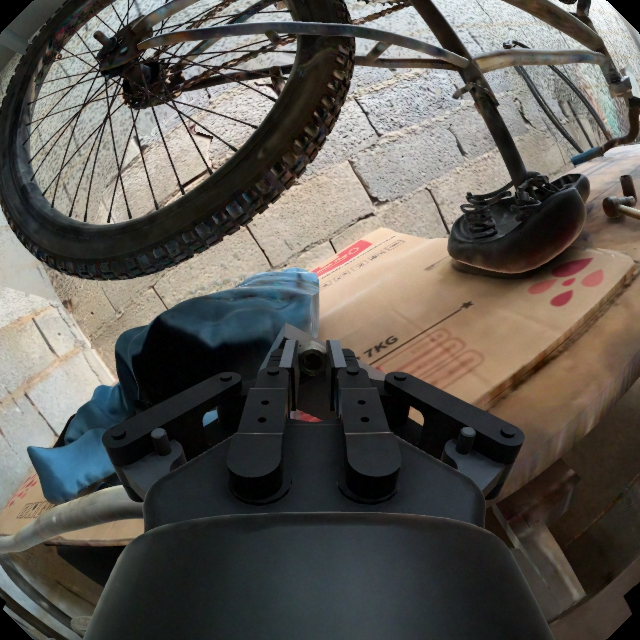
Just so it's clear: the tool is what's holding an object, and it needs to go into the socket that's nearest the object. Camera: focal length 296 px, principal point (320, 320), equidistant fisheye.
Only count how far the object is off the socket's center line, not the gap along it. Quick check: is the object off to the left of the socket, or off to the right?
It's off to the right.
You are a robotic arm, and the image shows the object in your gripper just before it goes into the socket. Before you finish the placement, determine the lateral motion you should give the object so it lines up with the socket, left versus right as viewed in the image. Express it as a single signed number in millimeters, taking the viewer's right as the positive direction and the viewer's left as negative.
-9 mm
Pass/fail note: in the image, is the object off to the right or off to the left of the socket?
Off to the right
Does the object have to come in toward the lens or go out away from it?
out
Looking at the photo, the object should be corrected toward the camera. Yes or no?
No
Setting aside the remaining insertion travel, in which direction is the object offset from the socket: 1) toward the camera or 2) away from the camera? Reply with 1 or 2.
1
